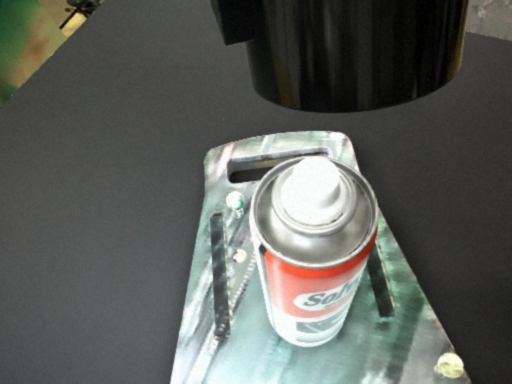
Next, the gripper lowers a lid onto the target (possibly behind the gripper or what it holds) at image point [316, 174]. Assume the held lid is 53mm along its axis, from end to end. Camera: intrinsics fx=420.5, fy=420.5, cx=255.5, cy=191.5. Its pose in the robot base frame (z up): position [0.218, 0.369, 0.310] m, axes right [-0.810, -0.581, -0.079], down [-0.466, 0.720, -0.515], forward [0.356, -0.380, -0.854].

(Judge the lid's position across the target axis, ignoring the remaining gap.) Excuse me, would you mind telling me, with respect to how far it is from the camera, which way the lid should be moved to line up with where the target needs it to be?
Nearer the camera
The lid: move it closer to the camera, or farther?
Closer
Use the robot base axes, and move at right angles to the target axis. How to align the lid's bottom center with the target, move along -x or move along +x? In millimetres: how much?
+x, 3.2 mm
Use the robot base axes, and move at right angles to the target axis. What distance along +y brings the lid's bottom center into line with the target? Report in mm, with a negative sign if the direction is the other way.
+8.0
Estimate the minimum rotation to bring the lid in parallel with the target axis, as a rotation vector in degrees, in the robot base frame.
[-14, -17, 0]
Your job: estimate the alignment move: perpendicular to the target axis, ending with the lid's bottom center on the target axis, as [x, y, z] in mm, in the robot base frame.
[3.2, 8.0, 0.0]
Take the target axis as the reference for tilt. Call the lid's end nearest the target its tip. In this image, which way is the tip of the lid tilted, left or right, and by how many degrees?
Right, 9 degrees
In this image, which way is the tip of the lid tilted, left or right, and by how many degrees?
Right, 9 degrees
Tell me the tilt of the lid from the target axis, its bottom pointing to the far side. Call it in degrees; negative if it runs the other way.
-20
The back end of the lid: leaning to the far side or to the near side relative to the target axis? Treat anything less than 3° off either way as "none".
far side
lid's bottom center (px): (350, 65)
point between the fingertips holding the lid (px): (344, 9)
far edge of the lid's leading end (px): (356, 31)
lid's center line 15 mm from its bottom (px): (348, 5)
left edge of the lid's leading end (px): (252, 73)
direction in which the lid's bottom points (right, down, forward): [0.16, 0.78, 0.60]
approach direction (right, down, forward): [0.08, 0.51, 0.85]
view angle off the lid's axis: 68°
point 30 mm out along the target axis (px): (320, 117)
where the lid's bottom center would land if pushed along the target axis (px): (335, 162)
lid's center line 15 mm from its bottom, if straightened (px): (357, 15)
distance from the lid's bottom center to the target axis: 8.6 mm
